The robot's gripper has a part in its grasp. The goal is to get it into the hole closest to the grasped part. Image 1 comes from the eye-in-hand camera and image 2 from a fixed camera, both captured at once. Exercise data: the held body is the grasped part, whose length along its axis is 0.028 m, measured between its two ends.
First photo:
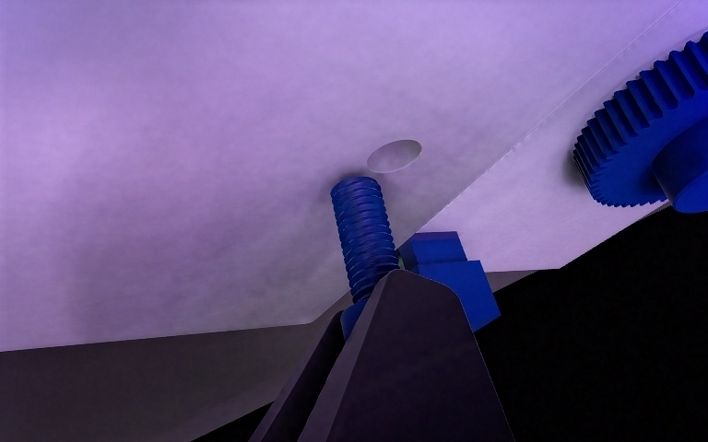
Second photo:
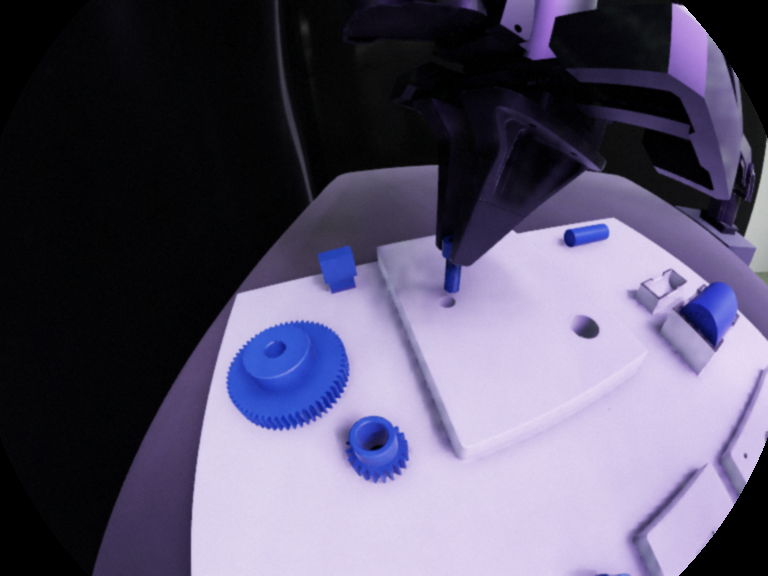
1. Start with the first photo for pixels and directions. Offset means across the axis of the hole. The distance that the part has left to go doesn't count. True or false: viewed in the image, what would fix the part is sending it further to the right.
True
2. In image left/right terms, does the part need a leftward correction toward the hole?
No
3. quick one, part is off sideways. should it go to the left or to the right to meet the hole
to the right
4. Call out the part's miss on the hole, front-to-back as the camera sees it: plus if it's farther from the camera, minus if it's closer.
+1 mm
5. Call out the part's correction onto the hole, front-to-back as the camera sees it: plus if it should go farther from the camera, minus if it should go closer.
-1 mm
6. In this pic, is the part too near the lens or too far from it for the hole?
Too far
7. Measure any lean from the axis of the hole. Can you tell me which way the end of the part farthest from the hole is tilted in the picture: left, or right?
Left
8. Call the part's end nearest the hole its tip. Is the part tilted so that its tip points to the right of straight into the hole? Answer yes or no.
yes
